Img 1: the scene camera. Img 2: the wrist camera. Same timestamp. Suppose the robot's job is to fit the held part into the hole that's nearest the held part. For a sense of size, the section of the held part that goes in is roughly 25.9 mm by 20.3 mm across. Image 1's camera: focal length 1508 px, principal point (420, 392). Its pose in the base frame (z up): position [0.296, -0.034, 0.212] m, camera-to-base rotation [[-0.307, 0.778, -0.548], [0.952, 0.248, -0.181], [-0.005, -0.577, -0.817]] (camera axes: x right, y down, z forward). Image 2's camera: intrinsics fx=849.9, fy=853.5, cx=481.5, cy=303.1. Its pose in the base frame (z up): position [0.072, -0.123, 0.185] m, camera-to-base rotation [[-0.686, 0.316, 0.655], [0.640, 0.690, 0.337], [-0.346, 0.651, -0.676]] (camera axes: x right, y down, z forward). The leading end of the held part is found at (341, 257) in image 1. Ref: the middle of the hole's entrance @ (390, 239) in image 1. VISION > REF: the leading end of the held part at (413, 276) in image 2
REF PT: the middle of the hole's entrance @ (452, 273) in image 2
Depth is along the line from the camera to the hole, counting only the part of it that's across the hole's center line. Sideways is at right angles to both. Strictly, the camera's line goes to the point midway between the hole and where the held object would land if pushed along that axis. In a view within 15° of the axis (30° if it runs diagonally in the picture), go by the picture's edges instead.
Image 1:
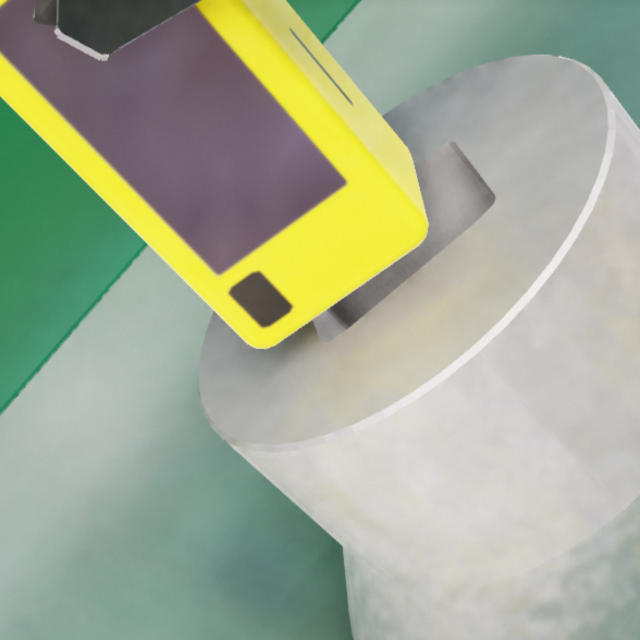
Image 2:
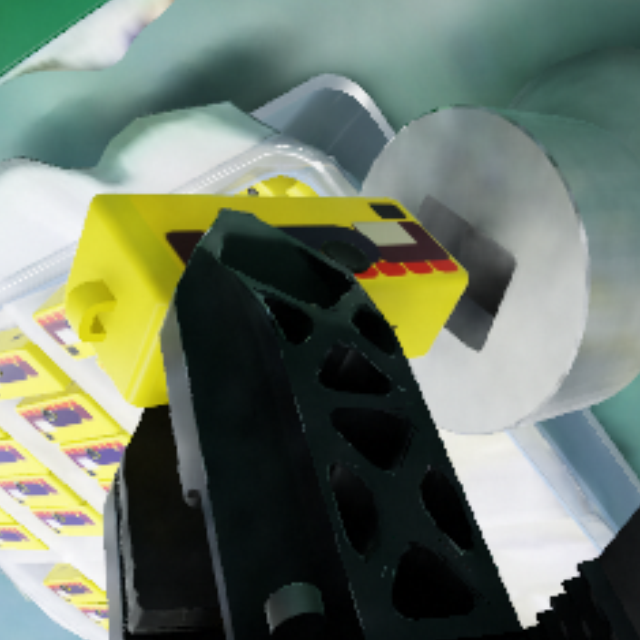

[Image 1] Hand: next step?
Roll the held part 8.9° anticlockwise, as seen from its rear end. Move the held part 6 mm to the right and 3 mm further from the camera. Then slide it straight in.
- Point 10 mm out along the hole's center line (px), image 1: (339, 183)
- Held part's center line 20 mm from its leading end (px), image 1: (233, 137)
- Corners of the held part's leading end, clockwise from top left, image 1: (256, 274), (417, 159), (437, 238), (261, 360)
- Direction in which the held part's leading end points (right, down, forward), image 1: [0.58, 0.63, 0.52]
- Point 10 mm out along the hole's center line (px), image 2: (414, 276)
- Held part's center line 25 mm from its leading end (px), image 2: (310, 284)
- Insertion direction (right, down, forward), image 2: [0.67, -0.08, 0.74]
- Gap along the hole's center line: 4 mm
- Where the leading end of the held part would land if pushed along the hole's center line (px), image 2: (428, 274)
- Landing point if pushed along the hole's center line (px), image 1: (362, 279)
